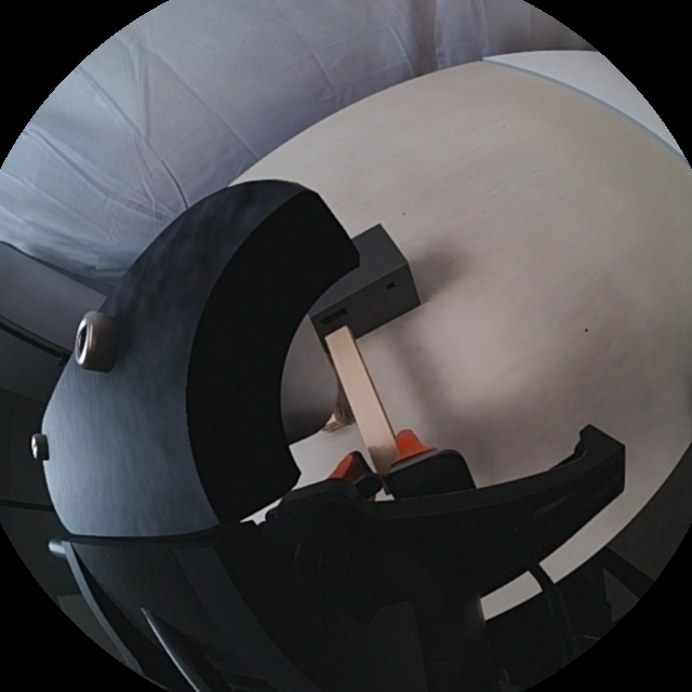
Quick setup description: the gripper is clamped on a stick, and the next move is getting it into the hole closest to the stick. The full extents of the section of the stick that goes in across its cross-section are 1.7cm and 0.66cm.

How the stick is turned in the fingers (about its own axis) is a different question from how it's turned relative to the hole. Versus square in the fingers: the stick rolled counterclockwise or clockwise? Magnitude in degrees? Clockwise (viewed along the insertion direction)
2° counterclockwise
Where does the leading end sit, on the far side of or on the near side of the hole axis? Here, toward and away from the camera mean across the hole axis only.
Far side
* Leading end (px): (337, 332)
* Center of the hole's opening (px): (334, 316)
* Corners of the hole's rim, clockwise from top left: (319, 321), (344, 307), (349, 312), (324, 326)
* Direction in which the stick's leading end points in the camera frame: [-0.34, -0.84, 0.43]
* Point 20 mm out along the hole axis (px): (344, 341)
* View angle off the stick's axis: 61°
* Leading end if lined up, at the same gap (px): (338, 326)
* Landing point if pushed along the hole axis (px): (333, 322)
